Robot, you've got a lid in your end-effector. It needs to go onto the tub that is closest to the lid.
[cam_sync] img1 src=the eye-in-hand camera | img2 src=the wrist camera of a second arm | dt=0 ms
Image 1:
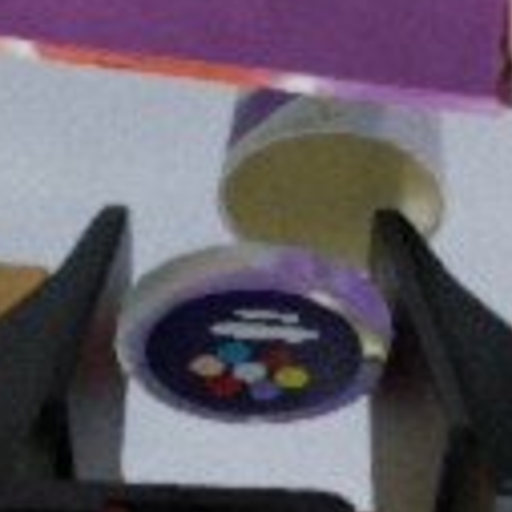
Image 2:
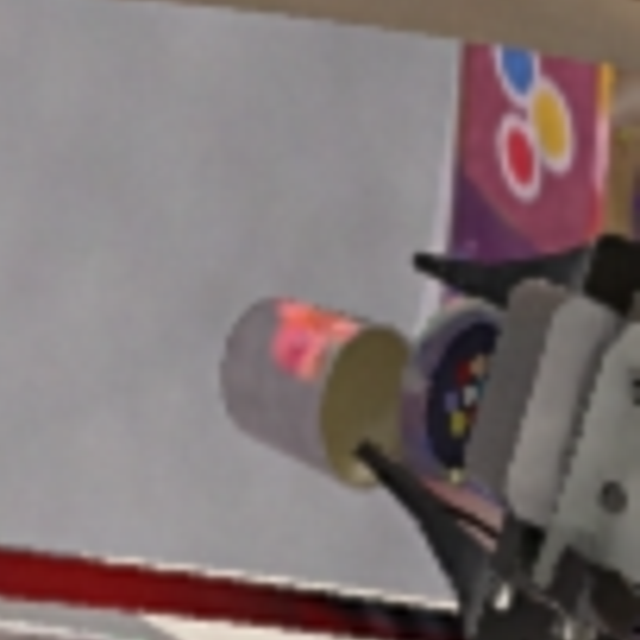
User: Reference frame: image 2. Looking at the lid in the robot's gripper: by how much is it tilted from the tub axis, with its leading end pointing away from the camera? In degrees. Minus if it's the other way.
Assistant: -4
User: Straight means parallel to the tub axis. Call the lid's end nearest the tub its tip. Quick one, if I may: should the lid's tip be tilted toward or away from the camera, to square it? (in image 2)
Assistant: Away
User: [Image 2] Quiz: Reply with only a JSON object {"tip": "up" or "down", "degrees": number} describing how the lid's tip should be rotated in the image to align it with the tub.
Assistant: {"tip": "down", "degrees": 4}
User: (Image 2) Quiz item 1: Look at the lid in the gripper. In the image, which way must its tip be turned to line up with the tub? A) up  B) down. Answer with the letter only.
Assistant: B
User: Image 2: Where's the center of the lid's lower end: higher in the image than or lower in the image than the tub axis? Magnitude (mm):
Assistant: higher, 11.9 mm
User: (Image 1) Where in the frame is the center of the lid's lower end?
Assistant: [253, 332]
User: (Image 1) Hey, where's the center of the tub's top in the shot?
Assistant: [330, 210]
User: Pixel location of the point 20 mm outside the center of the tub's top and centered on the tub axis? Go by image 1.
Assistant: [324, 296]
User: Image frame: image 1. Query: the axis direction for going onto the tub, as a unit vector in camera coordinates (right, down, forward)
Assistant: [0.12, -0.85, 0.52]
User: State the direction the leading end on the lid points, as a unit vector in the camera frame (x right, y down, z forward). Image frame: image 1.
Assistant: [0.05, -0.81, 0.58]
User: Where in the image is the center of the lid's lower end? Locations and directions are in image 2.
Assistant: [457, 390]
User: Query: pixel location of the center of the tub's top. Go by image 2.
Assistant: [374, 408]
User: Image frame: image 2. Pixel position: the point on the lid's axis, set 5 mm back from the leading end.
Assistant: [471, 397]
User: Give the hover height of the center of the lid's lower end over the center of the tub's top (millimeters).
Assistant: 28.8 mm
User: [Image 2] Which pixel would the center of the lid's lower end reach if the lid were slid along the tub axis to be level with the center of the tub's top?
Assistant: [383, 363]
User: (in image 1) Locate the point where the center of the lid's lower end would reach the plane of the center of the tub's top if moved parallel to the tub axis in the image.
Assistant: [267, 205]
